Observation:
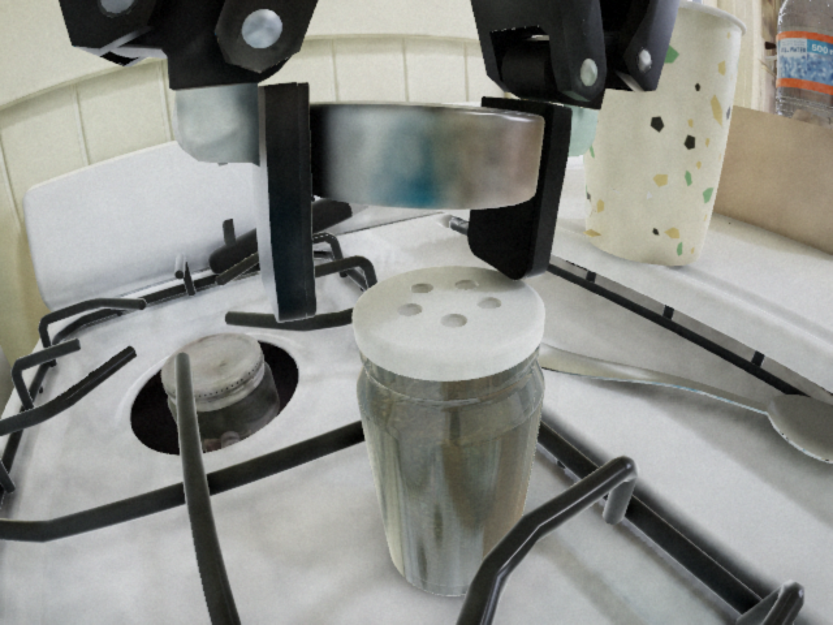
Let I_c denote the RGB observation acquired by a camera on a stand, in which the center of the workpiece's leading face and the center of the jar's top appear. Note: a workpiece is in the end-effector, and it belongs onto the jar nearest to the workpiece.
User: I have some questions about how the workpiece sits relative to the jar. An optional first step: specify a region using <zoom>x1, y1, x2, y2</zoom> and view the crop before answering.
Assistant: <zoom>260, 10, 690, 440</zoom>
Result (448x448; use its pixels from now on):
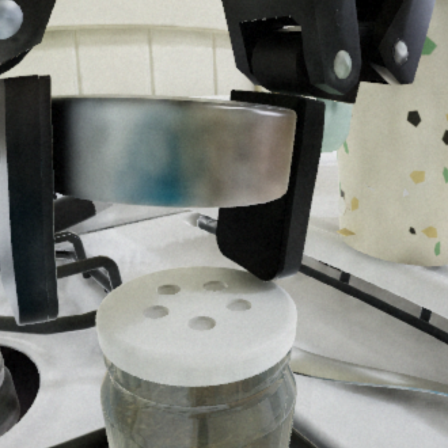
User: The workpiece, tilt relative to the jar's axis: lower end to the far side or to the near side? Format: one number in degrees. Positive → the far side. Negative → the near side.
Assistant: +1
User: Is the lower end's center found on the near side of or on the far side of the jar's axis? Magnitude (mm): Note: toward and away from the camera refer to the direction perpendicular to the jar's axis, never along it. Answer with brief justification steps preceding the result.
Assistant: Lower end at (161, 176), jar at (195, 301)
Gap along the axis ≈ 24.6 mm
Pushed straight on, it lands at (168, 302)
Its miss has a component of 0.6 px to the far side
Scale that way ≈ 2.32 px/mm
Offset = 0.6 / 2.32 = 0.3 mm
Answer: 0.3 mm to the far side
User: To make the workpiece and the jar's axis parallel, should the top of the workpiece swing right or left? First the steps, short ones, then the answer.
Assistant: Lower end at (161, 176)
10 mm back along its center line: (164, 119)
If it were straight, that would be at (157, 119)
The difference has a component of 6.5 px right
At about 5.94 px/mm, that's 6.5 / 5.94 = 1.1 mm
Its top leans asin(1.1 / 10) = 6° that way, so its lower end points left
Answer: Left
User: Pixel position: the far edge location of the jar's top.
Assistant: (191, 264)
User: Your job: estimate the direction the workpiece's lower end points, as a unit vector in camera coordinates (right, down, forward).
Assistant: [-0.05, 0.87, 0.49]
